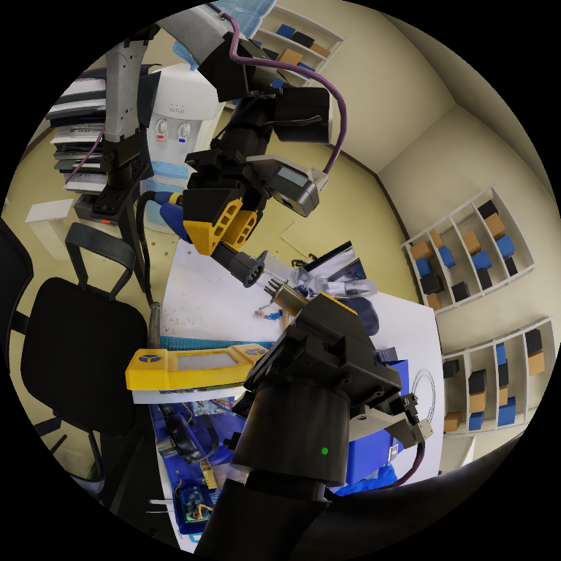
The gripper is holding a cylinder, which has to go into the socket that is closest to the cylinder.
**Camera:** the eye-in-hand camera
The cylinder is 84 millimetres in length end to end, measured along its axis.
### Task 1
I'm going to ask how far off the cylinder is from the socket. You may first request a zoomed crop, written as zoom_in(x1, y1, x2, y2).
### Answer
zoom_in(220, 240, 320, 340)
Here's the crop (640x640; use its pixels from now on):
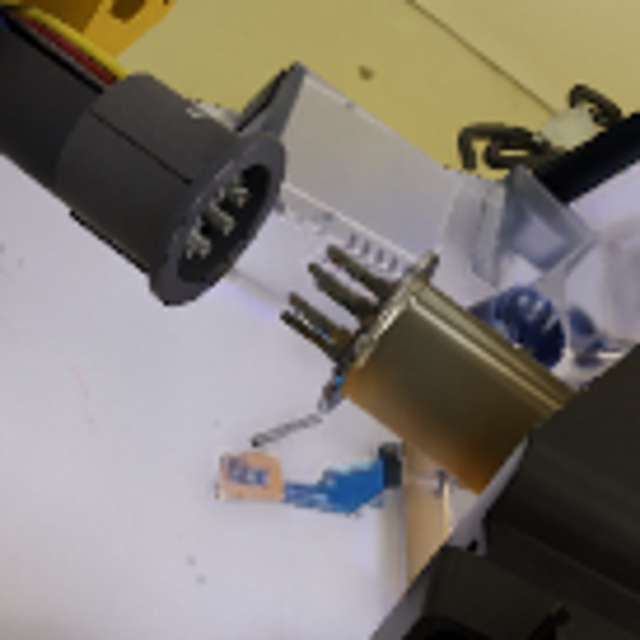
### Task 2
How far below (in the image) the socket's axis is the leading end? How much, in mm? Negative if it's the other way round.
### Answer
-0.5
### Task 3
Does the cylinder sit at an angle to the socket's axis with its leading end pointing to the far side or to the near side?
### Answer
near side
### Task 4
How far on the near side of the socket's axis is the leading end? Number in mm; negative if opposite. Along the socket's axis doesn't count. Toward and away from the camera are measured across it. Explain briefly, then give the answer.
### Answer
Leading end at (307, 280), socket at (225, 225)
Gap along the axis ≈ 14.7 mm
Pushed straight in, it lands at (231, 225)
Its miss has a component of 4.1 px to the far side
Scale that way ≈ 2.22 px/mm
Offset = 4.1 / 2.22 = 1.8 mm
Final answer: -1.8
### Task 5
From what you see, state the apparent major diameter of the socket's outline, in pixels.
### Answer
142
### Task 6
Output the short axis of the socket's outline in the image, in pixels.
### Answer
47
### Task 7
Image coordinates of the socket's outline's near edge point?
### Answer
(205, 210)
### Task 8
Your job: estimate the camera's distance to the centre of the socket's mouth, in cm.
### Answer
19.0 cm
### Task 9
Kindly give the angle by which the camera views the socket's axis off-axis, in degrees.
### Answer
70
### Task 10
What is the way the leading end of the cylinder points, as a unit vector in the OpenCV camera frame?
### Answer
[-0.80, -0.58, 0.13]
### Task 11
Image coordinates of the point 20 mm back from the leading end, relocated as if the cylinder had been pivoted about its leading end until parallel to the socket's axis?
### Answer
(415, 358)
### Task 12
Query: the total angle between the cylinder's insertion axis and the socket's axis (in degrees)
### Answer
5
